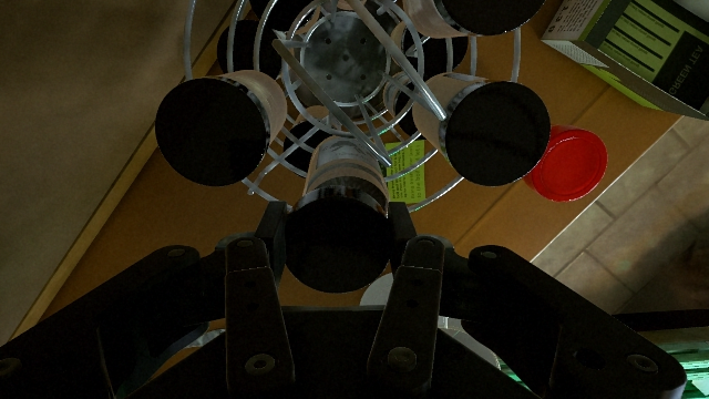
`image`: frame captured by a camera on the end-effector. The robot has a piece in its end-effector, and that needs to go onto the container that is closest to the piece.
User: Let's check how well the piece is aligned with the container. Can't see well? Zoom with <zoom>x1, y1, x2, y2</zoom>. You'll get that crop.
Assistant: <zoom>260, 90, 480, 310</zoom>
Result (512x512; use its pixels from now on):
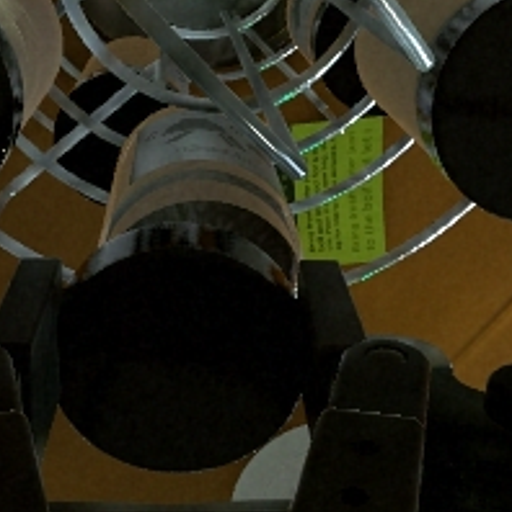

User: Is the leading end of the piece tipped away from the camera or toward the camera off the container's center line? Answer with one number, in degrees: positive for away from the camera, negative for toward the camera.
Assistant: -4

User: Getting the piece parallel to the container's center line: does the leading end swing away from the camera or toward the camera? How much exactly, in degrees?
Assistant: 4° away

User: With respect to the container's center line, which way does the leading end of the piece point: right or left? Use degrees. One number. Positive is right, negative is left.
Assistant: 1

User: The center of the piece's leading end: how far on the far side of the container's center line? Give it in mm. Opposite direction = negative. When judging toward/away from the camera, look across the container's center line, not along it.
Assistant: 3

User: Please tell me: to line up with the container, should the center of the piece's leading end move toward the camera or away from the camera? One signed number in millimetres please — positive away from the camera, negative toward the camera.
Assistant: -3

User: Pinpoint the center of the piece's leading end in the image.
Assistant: [179, 334]

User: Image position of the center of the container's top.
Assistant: [200, 273]

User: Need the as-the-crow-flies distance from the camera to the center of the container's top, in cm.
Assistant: 19.9 cm

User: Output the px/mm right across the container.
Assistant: 4.9

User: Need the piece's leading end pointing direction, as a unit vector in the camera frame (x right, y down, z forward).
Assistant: [-0.03, -0.40, 0.91]

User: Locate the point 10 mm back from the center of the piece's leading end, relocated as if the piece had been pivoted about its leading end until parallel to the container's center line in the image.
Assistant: [179, 358]

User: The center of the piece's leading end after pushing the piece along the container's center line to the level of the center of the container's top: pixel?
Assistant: [178, 286]

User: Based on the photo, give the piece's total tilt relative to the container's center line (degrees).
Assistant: 4
